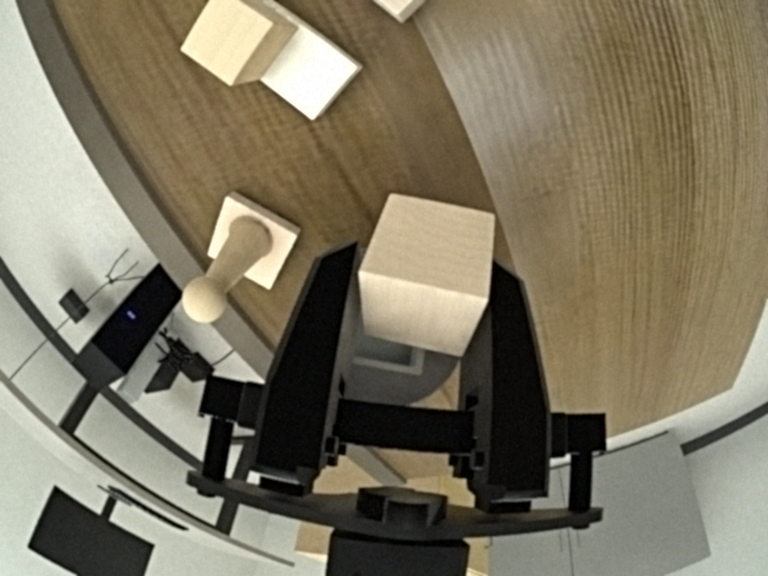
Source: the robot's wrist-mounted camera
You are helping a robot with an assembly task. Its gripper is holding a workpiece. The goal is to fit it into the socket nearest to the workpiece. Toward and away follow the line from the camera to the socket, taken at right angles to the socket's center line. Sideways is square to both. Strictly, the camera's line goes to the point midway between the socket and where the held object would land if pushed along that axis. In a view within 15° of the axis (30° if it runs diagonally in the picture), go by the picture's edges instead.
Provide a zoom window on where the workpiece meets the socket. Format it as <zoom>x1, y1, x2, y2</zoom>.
<zoom>240, 140, 510, 410</zoom>
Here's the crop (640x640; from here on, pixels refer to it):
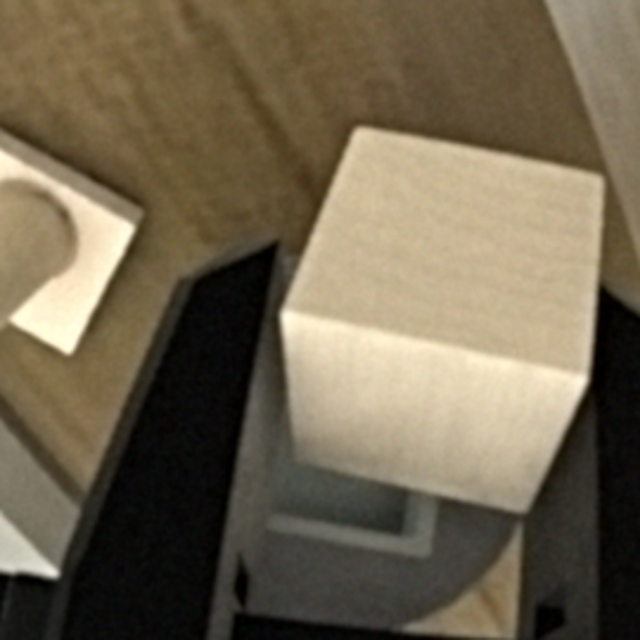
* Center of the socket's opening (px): (337, 431)
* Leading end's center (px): (433, 391)
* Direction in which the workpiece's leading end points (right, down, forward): [0.00, 0.58, 0.81]
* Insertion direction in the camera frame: [-0.08, 0.40, 0.91]
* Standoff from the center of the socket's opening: 29.1 mm
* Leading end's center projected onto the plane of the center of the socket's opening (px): (398, 456)
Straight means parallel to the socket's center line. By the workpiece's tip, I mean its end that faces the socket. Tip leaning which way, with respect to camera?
Toward the camera.
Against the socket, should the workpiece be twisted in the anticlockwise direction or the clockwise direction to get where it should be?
anticlockwise
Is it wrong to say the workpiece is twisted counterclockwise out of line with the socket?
Yes
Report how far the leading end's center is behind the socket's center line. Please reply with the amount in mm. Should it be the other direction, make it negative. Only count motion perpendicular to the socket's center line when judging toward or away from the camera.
-0.2
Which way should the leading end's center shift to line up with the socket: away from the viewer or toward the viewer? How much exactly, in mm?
0.2 mm away
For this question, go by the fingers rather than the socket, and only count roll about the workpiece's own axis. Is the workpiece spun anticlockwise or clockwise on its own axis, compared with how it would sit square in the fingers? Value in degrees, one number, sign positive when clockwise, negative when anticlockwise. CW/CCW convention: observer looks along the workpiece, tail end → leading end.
9
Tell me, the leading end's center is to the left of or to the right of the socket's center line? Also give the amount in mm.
10.5 mm right
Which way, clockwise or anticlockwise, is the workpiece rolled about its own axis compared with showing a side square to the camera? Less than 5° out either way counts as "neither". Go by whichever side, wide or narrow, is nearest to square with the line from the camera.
neither
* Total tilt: 13°
